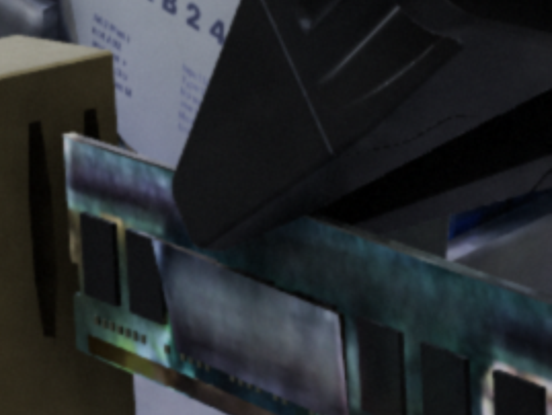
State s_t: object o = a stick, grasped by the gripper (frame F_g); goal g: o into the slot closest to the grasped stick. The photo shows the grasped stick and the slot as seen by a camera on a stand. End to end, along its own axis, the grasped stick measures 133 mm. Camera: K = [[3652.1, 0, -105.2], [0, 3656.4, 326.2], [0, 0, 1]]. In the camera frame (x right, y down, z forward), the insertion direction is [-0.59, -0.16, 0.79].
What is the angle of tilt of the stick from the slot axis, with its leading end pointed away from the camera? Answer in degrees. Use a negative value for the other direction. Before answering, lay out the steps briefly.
If it were straight, the stick would be seen about 40° from end-on
It's seen about 30° from end-on
Its rear end leans 40 - 30 = 10° towards the camera, so its leading end points away from the camera
So: +10
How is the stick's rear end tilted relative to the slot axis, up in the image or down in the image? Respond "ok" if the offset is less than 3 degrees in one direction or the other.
down
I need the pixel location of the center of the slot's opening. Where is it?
(42,231)
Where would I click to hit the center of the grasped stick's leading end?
(74,241)
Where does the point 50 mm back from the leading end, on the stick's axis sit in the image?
(257,313)
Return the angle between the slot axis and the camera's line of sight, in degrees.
39 degrees
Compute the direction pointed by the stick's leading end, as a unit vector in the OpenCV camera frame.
[-0.42, -0.20, 0.89]
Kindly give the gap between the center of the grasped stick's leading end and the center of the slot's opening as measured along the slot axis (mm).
6.9 mm
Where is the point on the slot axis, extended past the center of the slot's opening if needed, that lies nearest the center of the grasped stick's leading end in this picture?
(73,239)
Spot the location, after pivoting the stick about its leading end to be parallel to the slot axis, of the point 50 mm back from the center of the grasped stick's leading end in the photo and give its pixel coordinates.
(320,298)
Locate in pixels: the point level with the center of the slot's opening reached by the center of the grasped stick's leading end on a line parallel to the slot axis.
(43,234)
